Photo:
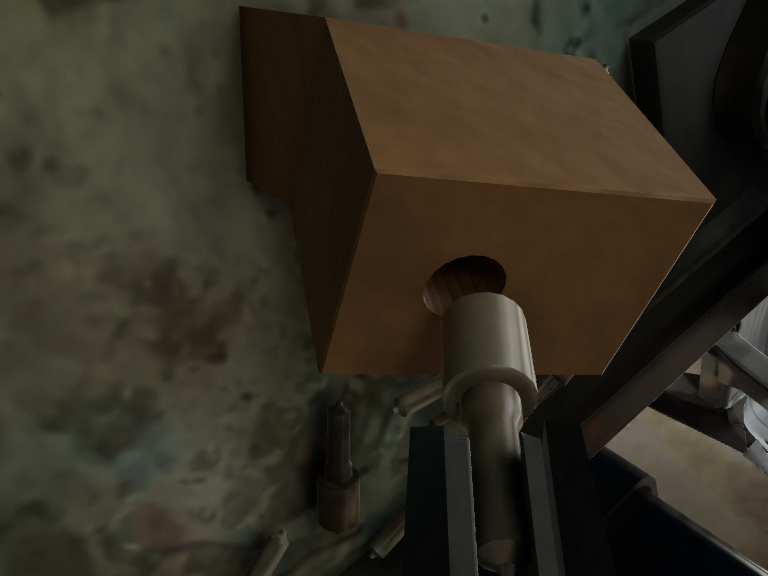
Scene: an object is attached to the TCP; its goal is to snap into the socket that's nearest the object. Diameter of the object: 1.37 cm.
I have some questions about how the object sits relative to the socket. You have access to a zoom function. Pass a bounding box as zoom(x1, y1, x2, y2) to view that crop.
zoom(250, 146, 680, 576)
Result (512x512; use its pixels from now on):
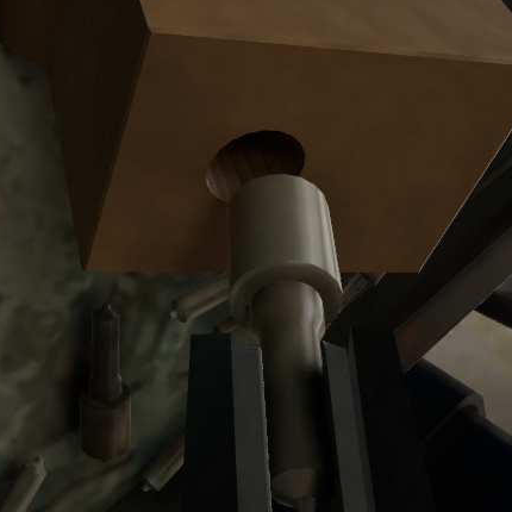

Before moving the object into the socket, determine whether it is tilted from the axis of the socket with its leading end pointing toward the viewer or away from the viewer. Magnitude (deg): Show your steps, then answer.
If it were straight, the object would be seen about 51° from end-on
It's seen about 41° from end-on
Its tail end leans 51 - 41 = 10° toward the viewer, so its leading end points away from the viewer
So: Away, 10°

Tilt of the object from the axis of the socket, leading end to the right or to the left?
Right

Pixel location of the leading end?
(276, 211)

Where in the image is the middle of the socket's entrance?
(255, 168)

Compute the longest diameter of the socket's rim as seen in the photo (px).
102 px

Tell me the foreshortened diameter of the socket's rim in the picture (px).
68 px

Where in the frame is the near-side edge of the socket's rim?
(242, 135)

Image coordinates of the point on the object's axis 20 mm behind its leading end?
(287, 321)

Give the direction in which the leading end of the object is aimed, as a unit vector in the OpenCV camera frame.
[0.04, -0.61, 0.79]

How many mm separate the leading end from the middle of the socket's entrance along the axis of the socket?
8.6 mm

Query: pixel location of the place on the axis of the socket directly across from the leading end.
(273, 212)

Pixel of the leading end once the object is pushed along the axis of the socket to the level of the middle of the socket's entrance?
(259, 168)

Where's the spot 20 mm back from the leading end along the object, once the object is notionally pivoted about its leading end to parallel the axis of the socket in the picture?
(324, 331)
